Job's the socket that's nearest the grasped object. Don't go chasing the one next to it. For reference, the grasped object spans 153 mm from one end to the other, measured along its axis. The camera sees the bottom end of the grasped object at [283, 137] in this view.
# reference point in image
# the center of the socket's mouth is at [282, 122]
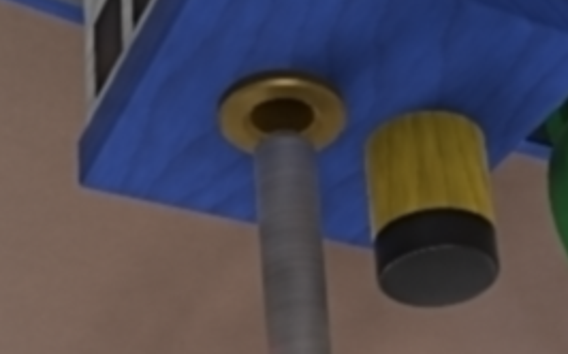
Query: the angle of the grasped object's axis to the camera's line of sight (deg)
63

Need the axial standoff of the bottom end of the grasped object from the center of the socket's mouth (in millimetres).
4.5

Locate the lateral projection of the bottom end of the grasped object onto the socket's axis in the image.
[285, 151]

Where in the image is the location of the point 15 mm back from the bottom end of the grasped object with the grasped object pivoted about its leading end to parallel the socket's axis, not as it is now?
[290, 240]

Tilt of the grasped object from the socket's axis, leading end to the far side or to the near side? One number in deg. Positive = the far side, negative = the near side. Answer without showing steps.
-8

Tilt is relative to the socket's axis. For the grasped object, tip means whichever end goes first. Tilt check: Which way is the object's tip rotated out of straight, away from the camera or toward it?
The tip is rotated 8° toward the camera.

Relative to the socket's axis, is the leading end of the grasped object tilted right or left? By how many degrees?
0°

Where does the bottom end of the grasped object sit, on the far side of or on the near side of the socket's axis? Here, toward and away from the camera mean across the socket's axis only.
near side
